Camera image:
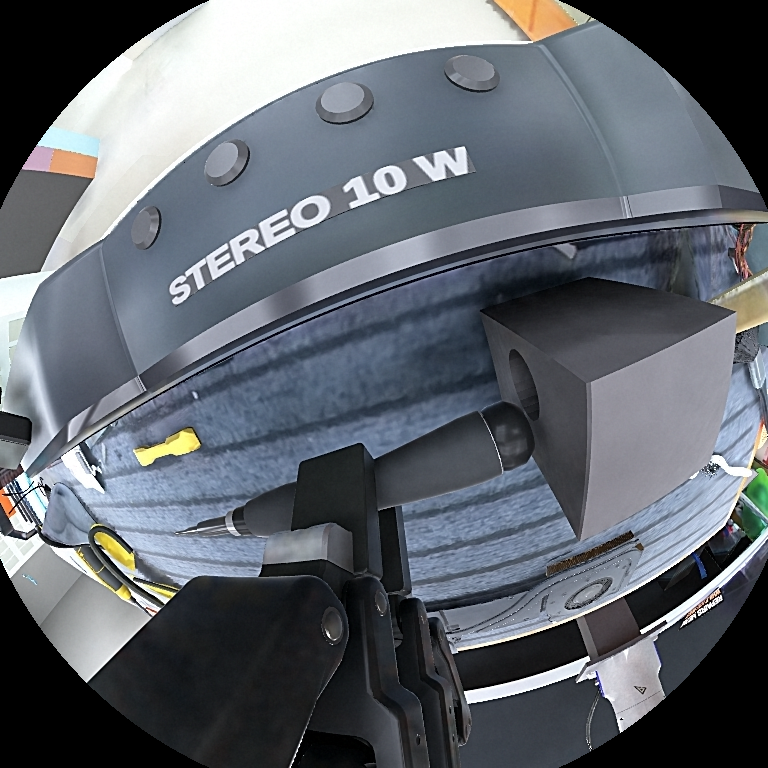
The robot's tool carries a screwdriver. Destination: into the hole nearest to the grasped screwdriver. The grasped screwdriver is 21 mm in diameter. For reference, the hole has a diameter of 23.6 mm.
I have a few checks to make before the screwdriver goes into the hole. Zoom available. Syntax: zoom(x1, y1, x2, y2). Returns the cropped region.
zoom(320, 310, 630, 620)
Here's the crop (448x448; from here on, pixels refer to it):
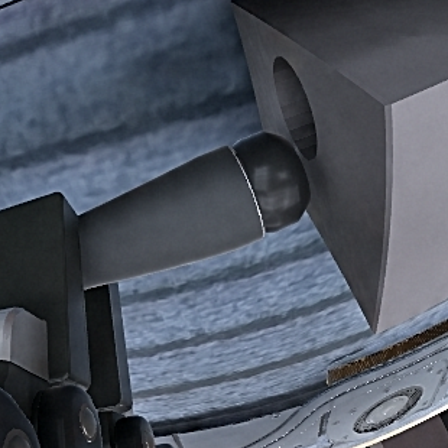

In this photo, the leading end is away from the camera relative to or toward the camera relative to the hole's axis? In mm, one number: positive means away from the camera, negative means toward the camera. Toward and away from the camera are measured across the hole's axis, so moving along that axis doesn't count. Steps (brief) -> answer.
Leading end at (299, 167), hole at (294, 108)
Gap along the axis ≈ 3.2 mm
Pushed straight in, it lands at (313, 162)
Its miss has a component of 1.4 px toward the camera
Scale that way ≈ 1.22 px/mm
Offset = 1.4 / 1.22 = 1.1 mm
Final answer: -1.1

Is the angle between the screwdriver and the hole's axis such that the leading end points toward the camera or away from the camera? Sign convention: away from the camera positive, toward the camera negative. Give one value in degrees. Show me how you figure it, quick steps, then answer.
If it were straight, the screwdriver would be seen about 76° from end-on
It's seen about 74° from end-on
Its rear end leans 76 - 74 = 2° toward the camera, so its leading end points away from the camera
Final answer: 2

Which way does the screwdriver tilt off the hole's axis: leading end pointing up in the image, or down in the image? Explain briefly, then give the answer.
Leading end at (299, 167)
30 mm back along its center line: (168, 222)
If it were straight, that would be at (165, 211)
The difference has a component of 10.4 px down in the image
At about 4.72 px/mm, that's 10.4 / 4.72 = 2.2 mm
Its rear end leans asin(2.2 / 30) = 4° that way, so its leading end points up in the image
Final answer: up

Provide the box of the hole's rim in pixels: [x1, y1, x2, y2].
[273, 56, 317, 161]

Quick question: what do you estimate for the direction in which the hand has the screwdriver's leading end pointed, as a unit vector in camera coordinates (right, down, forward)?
[0.92, -0.38, -0.12]
